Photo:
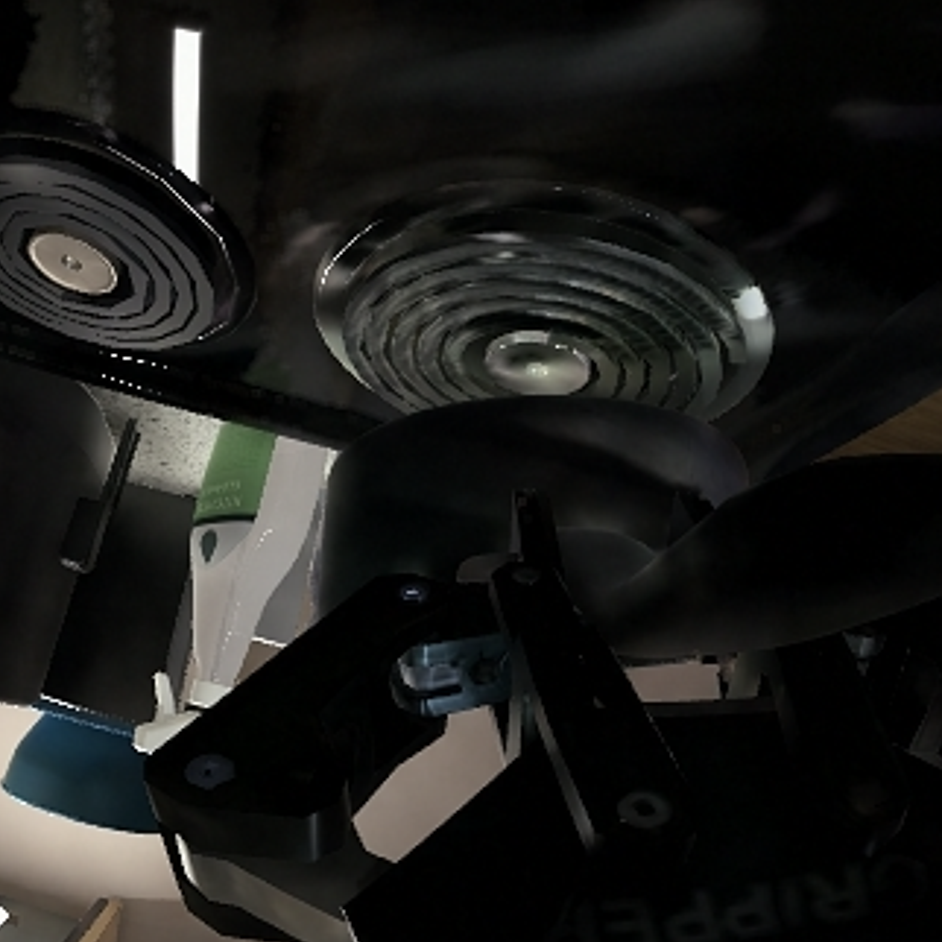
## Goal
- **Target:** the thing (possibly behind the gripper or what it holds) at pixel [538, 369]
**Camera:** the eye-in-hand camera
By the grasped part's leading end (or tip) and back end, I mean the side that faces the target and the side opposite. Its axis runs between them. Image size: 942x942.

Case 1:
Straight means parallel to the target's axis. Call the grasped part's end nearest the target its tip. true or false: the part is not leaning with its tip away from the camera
true
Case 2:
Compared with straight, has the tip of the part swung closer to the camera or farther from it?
closer
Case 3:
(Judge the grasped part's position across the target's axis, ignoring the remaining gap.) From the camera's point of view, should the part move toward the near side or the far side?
Toward the near side.
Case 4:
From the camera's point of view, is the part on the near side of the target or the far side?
The far side.
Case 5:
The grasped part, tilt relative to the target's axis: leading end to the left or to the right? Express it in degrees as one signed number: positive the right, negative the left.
-8
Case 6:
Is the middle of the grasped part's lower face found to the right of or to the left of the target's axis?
Right
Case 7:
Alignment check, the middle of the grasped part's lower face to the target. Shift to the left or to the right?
Left
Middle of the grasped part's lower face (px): (536, 468)
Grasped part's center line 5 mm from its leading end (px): (537, 478)
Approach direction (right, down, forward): [0.15, -0.89, 0.43]
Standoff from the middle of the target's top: 43.4 mm
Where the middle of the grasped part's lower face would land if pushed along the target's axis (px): (546, 384)
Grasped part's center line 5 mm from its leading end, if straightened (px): (535, 478)
